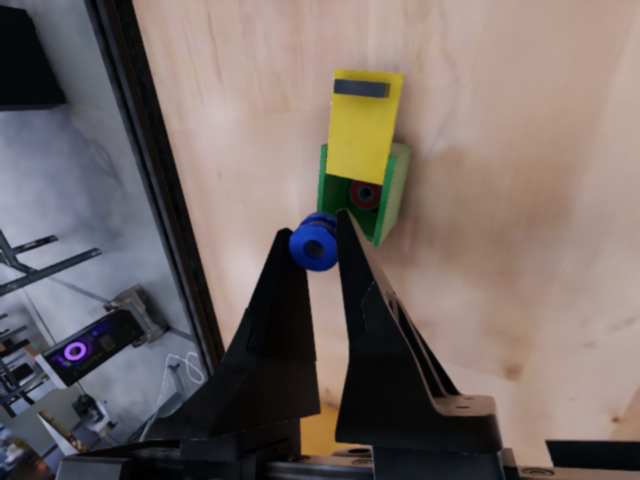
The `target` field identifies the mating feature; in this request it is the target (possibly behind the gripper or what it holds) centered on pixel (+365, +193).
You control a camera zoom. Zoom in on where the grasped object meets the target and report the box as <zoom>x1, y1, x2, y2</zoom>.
<zoom>280, 130, 430, 280</zoom>
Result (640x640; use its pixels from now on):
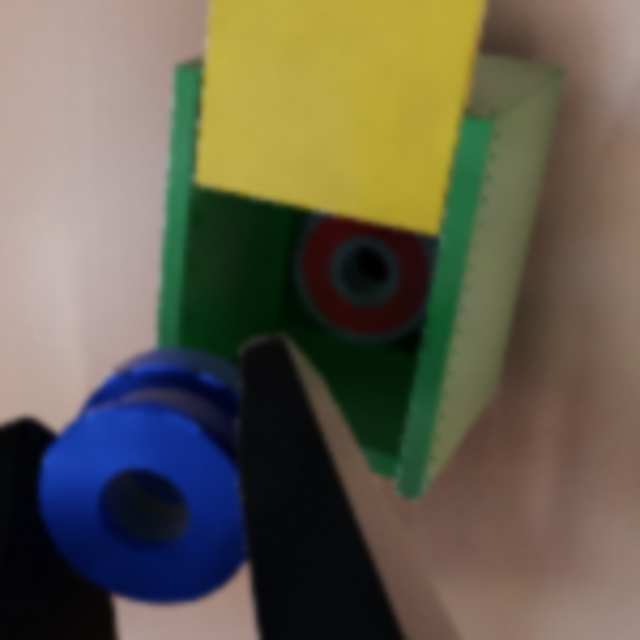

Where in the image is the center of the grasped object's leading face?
(185, 442)

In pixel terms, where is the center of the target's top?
(364, 271)

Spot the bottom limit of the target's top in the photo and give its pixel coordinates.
(358, 345)

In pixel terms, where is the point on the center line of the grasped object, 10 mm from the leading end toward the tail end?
(156, 489)

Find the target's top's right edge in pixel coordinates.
(440, 282)

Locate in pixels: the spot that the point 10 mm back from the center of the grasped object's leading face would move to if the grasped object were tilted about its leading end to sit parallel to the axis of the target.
(137, 484)

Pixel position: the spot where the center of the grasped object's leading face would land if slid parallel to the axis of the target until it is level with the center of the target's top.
(337, 309)

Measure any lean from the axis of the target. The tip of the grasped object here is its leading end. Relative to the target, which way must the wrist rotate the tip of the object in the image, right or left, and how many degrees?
Right, 11 degrees

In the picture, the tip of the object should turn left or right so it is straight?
right

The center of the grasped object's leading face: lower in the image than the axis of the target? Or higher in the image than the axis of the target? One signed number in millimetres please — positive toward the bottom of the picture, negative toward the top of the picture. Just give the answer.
5.4

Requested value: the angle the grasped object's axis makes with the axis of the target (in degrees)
11°
